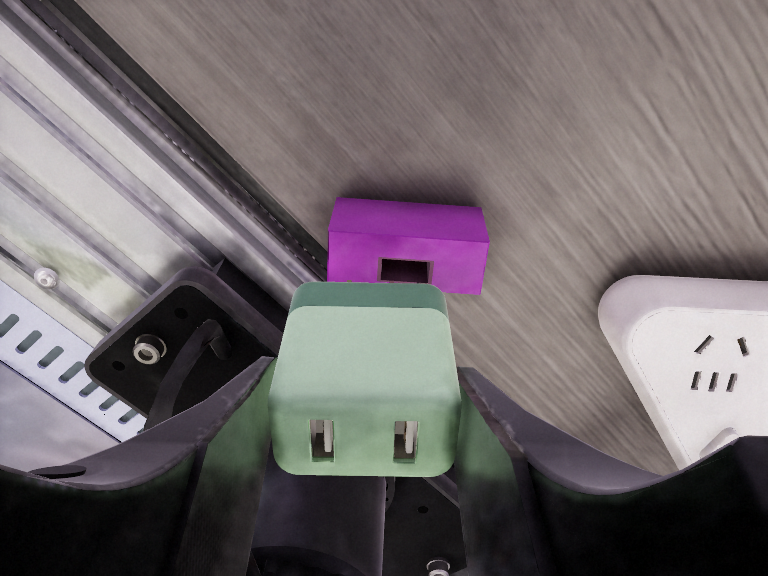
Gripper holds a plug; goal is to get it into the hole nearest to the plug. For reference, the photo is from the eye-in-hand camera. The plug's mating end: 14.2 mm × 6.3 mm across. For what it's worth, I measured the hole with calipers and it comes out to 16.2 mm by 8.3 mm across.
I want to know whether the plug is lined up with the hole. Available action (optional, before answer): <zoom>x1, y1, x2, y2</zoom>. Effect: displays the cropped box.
<zoom>250, 170, 500, 420</zoom>
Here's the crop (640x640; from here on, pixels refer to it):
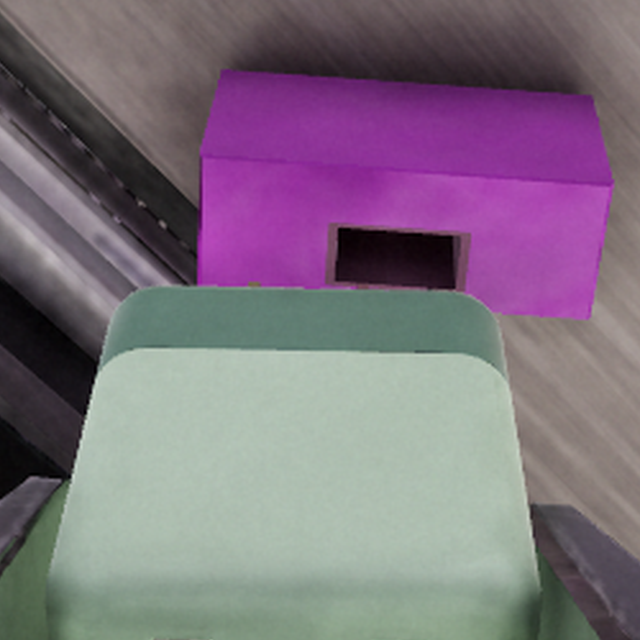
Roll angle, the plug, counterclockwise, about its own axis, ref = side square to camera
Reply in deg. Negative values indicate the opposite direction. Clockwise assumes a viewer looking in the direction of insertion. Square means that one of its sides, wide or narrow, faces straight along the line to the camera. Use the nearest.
1
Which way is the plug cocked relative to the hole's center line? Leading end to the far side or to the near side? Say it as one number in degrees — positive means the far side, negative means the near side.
-1
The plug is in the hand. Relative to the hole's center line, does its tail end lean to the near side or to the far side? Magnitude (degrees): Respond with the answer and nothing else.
1 degree to the far side
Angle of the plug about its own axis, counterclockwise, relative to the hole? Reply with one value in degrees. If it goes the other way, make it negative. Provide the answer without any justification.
2
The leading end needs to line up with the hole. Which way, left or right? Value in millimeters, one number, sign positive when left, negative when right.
-10.7
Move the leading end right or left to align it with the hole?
right
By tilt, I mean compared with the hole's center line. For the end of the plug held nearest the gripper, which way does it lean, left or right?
right
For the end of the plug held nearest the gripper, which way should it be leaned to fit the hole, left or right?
left
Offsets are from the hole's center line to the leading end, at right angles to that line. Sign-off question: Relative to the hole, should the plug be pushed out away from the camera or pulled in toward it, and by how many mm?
Out away from the camera, 5.3 mm
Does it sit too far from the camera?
No.
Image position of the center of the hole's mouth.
[397, 259]
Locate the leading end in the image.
[308, 301]
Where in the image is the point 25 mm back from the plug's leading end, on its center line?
[303, 431]
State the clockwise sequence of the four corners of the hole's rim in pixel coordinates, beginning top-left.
[337, 227], [461, 236], [455, 290], [334, 281]
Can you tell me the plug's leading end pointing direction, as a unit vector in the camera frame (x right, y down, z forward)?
[0.00, -0.54, 0.84]
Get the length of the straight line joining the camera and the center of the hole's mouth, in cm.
19.7 cm
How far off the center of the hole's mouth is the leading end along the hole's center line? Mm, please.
20.0 mm
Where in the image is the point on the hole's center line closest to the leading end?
[396, 343]
